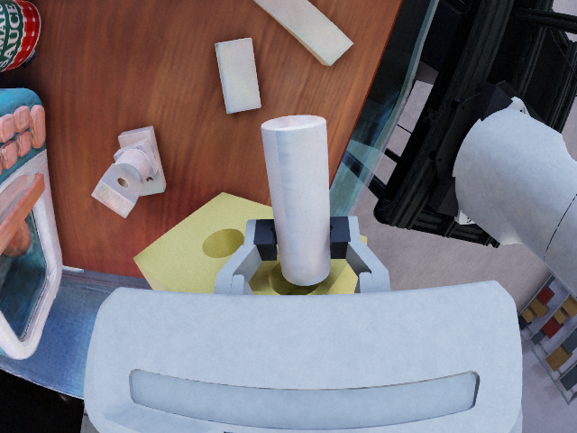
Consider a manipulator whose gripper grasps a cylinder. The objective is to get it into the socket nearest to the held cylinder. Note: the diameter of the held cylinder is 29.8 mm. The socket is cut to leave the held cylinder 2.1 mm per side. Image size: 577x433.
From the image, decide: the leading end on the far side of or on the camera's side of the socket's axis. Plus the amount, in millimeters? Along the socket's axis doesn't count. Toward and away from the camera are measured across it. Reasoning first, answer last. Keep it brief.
Leading end at (306, 268), socket at (295, 275)
Gap along the axis ≈ 6.3 mm
Pushed straight in, it lands at (307, 275)
Its miss has a component of 1.3 px towards the camera
Scale that way ≈ 1.18 px/mm
Offset = 1.3 / 1.18 = 1.1 mm
Final answer: 1.1 mm to the camera's side

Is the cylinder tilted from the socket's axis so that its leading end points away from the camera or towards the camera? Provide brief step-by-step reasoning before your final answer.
Leading end at (306, 268)
50 mm back along its center line: (300, 195)
If it were straight, that would be at (297, 199)
The difference has a component of 3.7 px away from the camera
At about 1.06 px/mm, that's 3.7 / 1.06 = 3.5 mm
Its tail end leans asin(3.5 / 50) = 4° that way, so its leading end points towards the camera
Final answer: Towards

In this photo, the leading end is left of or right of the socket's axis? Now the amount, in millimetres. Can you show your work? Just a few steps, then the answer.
Leading end at (306, 268), socket at (295, 275)
Gap along the axis ≈ 6.3 mm
Pushed straight in, it lands at (307, 275)
Its miss has a component of 11.3 px right
Scale that way ≈ 1.6 px/mm
Offset = 11.3 / 1.6 = 7.1 mm
Final answer: 7.1 mm right
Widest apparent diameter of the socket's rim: 54 px
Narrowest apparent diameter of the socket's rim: 40 px
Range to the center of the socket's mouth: 17.8 cm
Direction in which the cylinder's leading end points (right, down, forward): [0.10, 0.85, 0.52]
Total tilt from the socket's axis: 5 deg
